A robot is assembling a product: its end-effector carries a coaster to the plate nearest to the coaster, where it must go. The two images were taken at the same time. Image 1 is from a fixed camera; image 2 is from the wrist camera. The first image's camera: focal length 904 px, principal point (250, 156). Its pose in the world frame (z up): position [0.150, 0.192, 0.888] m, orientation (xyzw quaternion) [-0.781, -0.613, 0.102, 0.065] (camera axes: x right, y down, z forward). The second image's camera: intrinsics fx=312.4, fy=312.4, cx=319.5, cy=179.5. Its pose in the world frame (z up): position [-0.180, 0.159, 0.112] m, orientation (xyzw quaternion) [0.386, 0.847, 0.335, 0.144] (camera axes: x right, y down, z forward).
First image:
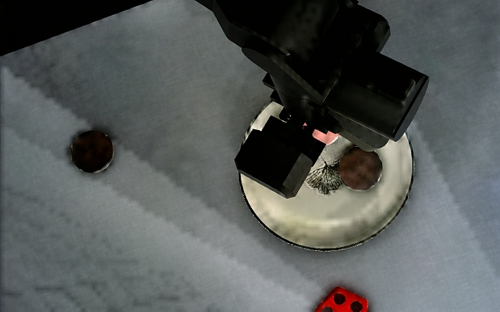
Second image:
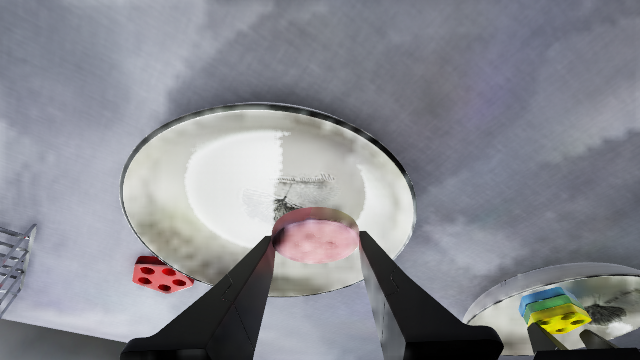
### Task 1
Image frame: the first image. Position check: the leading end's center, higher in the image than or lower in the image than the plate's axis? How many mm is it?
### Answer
36.7 mm higher
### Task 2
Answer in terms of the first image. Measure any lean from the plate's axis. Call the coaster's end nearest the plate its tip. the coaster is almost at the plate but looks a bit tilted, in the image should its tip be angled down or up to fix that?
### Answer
its tip should be angled down.
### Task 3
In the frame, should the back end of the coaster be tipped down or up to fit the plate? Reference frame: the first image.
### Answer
up
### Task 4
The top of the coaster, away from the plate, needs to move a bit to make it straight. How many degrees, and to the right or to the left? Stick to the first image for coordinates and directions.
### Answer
4° to the left
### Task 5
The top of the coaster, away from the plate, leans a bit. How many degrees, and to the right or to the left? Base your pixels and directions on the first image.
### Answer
4° to the right
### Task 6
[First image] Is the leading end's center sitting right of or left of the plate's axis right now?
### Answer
left
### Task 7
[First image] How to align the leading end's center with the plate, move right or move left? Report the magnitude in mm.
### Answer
5.2 mm right
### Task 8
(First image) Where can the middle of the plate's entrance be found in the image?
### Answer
(325, 164)
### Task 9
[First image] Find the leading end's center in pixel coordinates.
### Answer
(319, 124)
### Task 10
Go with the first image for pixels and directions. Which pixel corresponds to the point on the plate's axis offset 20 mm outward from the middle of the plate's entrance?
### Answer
(325, 160)
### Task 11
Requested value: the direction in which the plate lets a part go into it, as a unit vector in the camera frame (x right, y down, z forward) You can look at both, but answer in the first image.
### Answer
[0.08, 0.23, 0.97]
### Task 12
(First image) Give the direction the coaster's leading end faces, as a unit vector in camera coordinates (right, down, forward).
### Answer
[0.00, 0.17, 0.99]
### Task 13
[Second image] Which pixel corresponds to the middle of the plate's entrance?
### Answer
(273, 230)
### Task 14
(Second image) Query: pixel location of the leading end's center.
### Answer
(315, 231)
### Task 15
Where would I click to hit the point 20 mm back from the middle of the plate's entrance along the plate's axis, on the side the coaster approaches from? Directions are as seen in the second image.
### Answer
(270, 257)
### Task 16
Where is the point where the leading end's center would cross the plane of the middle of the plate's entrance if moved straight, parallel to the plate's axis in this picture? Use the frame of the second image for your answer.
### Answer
(315, 202)
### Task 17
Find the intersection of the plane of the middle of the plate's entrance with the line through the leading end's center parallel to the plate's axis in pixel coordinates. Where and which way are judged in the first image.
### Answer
(319, 129)
